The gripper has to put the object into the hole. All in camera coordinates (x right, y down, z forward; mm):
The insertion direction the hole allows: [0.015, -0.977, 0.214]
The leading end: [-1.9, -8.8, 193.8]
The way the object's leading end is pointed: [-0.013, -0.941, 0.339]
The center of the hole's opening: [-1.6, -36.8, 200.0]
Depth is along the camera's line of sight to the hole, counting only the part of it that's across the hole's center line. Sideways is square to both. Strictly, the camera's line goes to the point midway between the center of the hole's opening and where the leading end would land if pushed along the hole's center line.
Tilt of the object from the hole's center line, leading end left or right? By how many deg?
left, 1°
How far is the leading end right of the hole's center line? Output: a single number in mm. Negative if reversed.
+0.1
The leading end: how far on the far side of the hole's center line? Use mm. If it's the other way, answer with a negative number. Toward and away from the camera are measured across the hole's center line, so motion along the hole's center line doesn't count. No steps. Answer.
-0.1
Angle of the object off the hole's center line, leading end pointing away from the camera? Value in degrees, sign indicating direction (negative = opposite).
+7
